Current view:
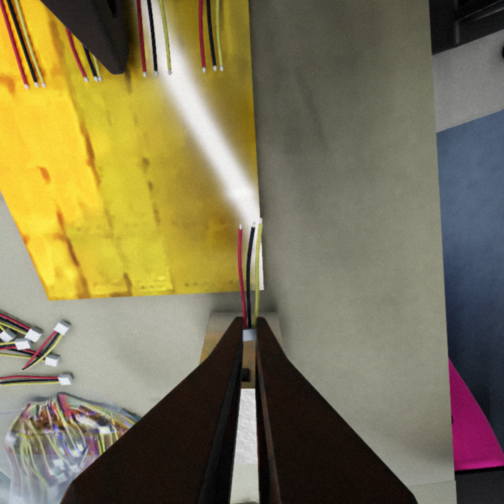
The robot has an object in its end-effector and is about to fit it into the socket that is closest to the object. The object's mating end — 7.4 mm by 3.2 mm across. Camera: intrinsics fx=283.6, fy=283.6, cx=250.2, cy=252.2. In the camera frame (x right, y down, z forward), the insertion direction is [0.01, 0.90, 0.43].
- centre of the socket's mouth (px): (236, 374)
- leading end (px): (249, 338)
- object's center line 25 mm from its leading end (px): (250, 288)
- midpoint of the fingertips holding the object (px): (249, 328)
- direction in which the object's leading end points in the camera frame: [-0.01, 0.87, 0.50]
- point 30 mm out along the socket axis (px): (233, 319)
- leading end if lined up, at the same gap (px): (234, 339)
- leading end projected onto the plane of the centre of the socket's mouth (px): (249, 374)

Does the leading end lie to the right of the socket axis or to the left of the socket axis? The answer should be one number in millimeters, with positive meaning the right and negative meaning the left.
6.0

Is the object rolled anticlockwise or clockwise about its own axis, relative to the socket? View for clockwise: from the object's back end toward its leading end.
anticlockwise

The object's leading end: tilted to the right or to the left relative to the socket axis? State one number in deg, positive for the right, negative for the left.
-1

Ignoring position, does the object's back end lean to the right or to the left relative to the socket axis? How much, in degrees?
1° right

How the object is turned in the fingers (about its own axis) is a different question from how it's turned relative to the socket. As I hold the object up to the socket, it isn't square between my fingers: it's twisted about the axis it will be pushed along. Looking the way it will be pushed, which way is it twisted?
Counterclockwise

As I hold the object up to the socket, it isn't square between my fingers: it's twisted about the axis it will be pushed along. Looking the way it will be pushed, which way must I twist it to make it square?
Clockwise

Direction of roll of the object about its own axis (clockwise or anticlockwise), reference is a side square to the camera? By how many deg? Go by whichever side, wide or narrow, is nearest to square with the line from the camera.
10° anticlockwise

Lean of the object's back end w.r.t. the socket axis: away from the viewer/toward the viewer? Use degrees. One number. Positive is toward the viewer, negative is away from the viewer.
5

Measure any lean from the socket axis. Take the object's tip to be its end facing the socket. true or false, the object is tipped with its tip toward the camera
false
